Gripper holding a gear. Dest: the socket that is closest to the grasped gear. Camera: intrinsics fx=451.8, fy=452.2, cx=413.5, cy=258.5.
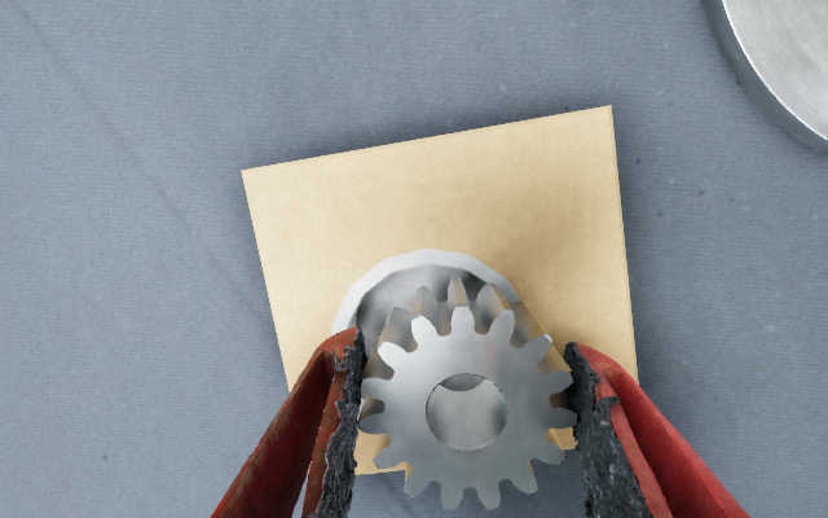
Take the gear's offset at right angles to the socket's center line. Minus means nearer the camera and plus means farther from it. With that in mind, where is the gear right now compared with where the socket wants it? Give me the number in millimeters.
+2.4 mm

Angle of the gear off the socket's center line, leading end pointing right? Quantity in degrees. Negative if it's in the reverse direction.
0

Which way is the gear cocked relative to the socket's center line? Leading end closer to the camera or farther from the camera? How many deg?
0 degrees

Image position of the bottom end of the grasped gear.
(459, 362)

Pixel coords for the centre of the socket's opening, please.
(431, 350)

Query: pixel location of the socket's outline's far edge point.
(437, 432)

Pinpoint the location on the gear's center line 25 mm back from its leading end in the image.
(466, 411)

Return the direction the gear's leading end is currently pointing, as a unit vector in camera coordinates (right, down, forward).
[0.05, -0.15, 0.99]

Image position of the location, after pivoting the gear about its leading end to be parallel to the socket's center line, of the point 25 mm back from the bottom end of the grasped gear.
(466, 411)

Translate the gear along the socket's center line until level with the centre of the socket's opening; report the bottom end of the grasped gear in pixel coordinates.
(459, 358)
